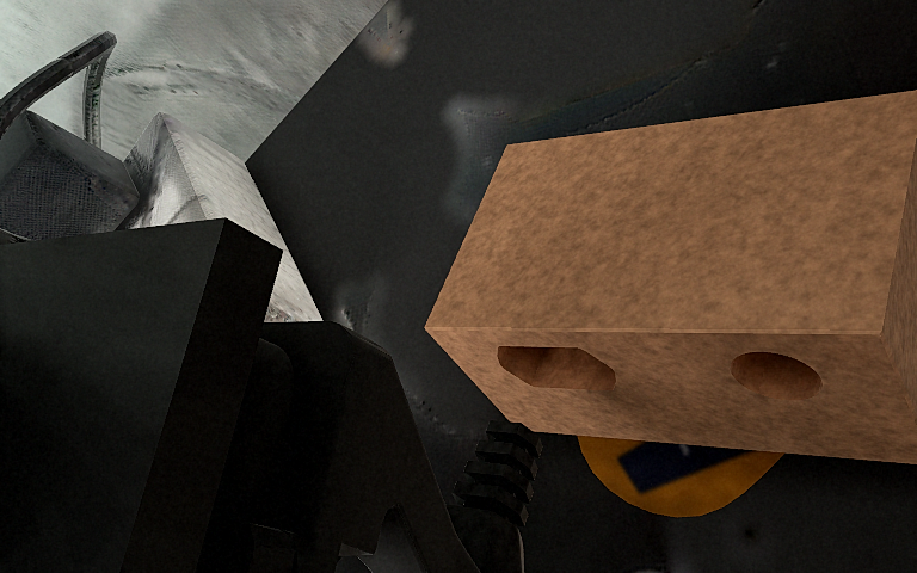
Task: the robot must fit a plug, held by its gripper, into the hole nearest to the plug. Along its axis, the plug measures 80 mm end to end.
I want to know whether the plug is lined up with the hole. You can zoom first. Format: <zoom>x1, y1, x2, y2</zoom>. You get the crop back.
<zoom>350, 253, 670, 573</zoom>
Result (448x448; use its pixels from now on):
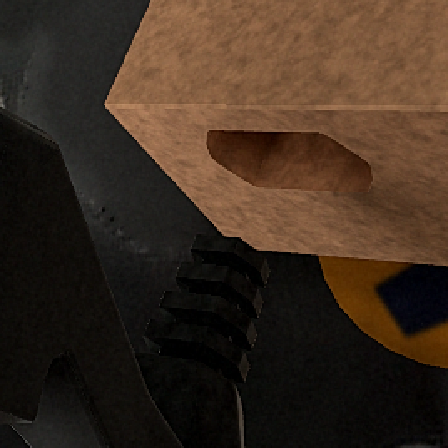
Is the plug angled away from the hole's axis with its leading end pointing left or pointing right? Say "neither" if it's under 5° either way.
neither
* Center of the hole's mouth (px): (287,161)
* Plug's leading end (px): (233,253)
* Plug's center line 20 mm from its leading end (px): (182,389)
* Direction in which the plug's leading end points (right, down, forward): [0.35, -0.80, 0.49]
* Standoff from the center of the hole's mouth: 16 mm
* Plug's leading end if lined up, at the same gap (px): (251,259)
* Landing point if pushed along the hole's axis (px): (269,155)
